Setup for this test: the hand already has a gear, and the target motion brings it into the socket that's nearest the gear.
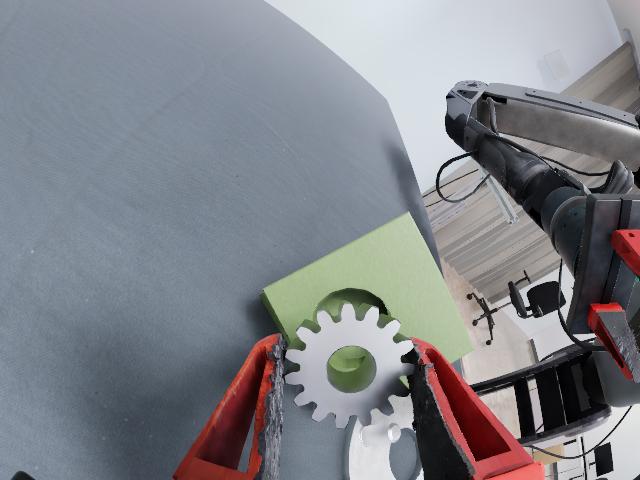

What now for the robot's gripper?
Swing the gear's rear end 4° left and 7° down in the image, pivoting on its leading end. Move the gear 2.6 mm right and 0.6 mm up in the image. Then guide it straight in.
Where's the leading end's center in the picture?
(346, 353)
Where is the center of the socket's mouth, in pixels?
(351, 329)
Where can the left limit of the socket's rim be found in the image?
(308, 329)
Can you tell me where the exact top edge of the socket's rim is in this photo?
(351, 287)
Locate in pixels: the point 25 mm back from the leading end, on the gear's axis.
(351, 369)
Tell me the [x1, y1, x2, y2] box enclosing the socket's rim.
[309, 287, 393, 368]
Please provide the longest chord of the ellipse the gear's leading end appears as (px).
106 px
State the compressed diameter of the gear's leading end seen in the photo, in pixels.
101 px
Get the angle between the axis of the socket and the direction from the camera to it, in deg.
14°
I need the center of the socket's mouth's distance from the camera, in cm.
15.3 cm
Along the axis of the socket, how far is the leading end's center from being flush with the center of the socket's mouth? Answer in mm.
Hard to tell from nearly end-on: about 27 to 44 mm. A look from the side would help.
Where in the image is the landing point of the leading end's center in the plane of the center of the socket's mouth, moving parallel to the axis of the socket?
(346, 330)
